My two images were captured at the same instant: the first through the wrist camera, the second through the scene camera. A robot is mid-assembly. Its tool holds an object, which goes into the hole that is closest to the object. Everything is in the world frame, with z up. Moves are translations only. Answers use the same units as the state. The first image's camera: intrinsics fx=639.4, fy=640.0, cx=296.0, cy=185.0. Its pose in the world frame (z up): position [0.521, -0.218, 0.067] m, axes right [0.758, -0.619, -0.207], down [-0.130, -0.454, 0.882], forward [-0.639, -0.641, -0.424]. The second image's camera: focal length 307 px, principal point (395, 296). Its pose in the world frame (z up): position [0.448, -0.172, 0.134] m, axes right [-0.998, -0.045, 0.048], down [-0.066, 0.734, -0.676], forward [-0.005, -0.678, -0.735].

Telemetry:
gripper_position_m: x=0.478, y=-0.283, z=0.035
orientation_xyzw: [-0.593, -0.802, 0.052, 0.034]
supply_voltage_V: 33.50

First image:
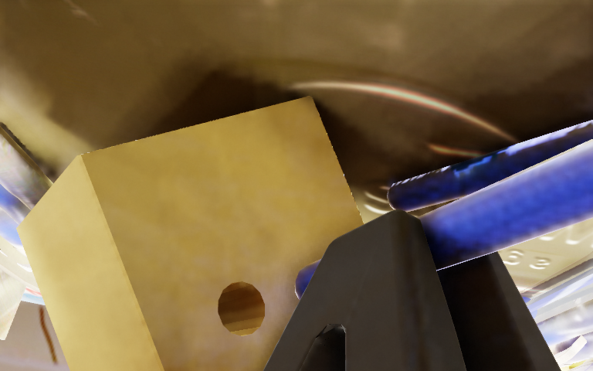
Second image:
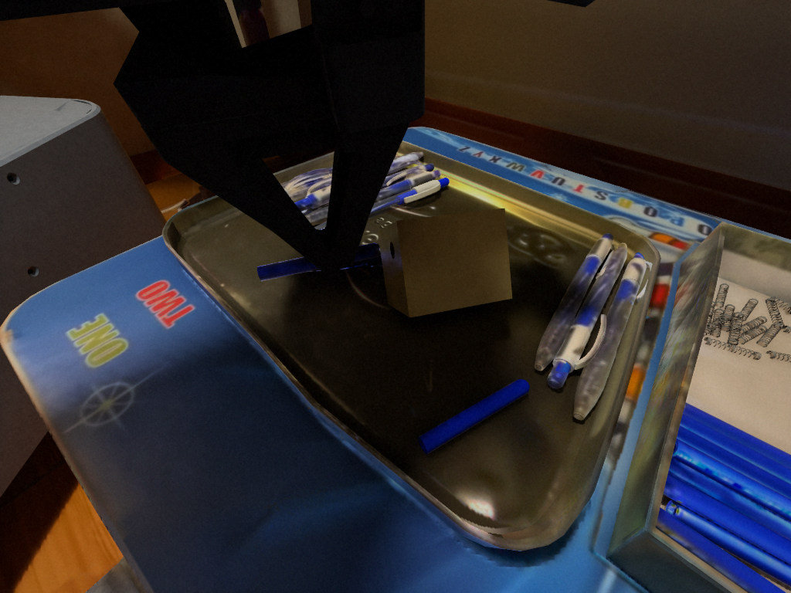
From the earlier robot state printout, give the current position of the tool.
x=0.478, y=-0.283, z=0.035
